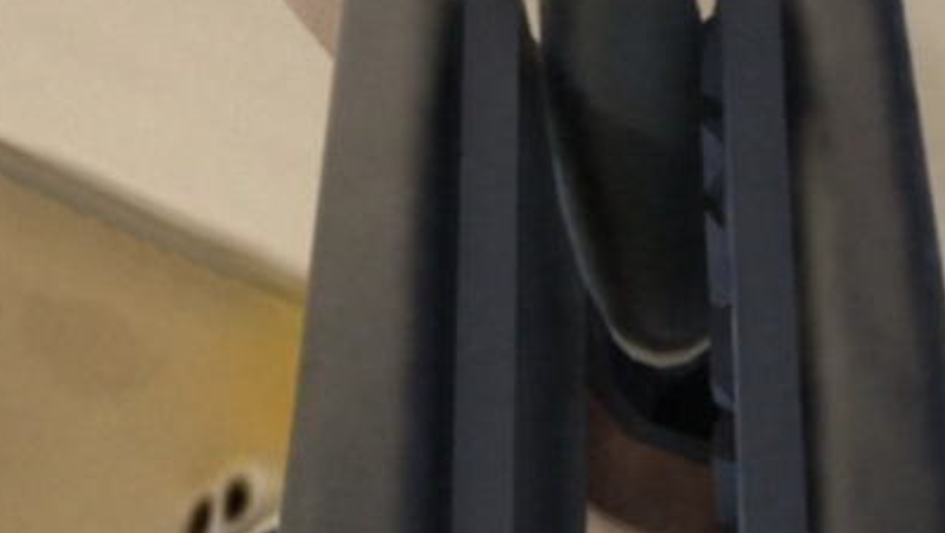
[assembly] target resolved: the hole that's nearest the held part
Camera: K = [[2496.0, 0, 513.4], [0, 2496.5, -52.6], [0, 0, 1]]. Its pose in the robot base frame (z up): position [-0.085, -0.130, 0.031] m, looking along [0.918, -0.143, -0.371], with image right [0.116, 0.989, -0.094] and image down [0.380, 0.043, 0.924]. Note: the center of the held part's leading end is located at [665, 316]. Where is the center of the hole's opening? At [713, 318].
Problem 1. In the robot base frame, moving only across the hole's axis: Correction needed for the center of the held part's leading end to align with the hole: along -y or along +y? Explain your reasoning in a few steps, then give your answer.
Move right ≈ 2.1 mm, along [0.00, 1.00, -0.09]
Move toward the bottom of the picture ≈ -0.5 mm, along [0.00, 0.09, 1.00]
y: 2.1 × 1.0 + -0.5 × 0.09 = 2.1 mm
Answer: +y
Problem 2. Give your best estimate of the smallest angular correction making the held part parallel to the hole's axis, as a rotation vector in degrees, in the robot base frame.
[0, 12, -1]
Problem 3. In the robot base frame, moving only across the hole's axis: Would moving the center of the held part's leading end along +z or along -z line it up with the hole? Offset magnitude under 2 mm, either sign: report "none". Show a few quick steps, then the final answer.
Move right ≈ 2.1 mm, along [0.00, 1.00, -0.09]
Move toward the bottom of the picture ≈ -0.5 mm, along [0.00, 0.09, 1.00]
z: 2.1 × -0.09 + -0.5 × 1.0 = -0.7 mm
Answer: none
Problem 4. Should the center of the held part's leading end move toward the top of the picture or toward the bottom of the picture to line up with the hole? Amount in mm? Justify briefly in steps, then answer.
Leading end at [665, 316], hole at [713, 318]
Gap along the axis ≈ 2.8 mm
Pushed straight in, it lands at [668, 331]
Its miss has a component of 11.5 px toward the bottom of the picture
Scale that way ≈ 21.37 px/mm
Offset = 11.5 / 21.37 = 0.5 mm
Answer: up, 0.5 mm
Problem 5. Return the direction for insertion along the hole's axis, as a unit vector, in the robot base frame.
[1.00, 0.00, 0.00]
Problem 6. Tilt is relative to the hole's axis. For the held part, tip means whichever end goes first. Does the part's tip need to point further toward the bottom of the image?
No
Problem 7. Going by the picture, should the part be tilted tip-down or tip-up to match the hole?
tip-up
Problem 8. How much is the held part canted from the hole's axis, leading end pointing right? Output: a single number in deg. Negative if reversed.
0
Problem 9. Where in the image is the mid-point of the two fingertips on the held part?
[642, 109]
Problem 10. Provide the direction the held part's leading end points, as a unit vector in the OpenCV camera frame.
[0.12, 0.57, 0.82]
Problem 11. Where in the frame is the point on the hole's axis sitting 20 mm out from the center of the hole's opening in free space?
[691, 192]
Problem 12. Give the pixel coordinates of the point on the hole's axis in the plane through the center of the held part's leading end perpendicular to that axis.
[710, 303]
